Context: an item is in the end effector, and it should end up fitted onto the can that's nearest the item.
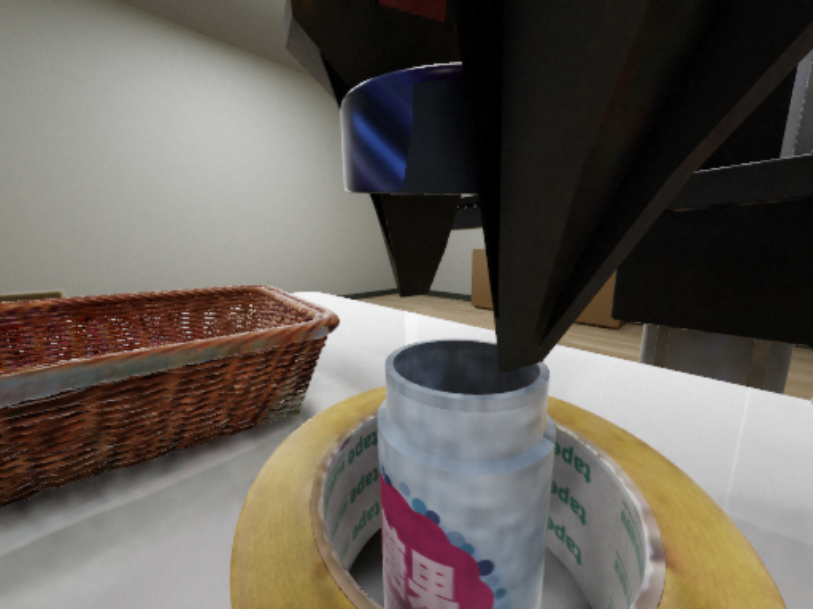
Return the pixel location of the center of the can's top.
[463, 361]

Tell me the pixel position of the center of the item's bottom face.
[454, 192]

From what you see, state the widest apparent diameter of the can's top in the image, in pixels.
164

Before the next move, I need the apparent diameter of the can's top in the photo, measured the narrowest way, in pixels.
60

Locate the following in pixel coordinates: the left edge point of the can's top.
[386, 357]

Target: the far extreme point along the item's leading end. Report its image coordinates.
[456, 192]

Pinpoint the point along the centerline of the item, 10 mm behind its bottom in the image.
[457, 143]

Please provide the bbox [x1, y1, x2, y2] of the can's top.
[385, 338, 549, 399]

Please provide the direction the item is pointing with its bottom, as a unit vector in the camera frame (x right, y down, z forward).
[0.00, 0.93, 0.36]

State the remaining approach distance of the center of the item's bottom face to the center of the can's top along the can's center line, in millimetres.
41 mm

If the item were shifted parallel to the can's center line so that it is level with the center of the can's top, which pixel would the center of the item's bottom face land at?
[451, 361]

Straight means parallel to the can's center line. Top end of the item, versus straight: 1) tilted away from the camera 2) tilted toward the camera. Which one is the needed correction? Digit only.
1

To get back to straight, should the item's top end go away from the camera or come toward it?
Away

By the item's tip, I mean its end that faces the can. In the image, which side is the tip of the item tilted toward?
Left

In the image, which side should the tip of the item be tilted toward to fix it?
Right
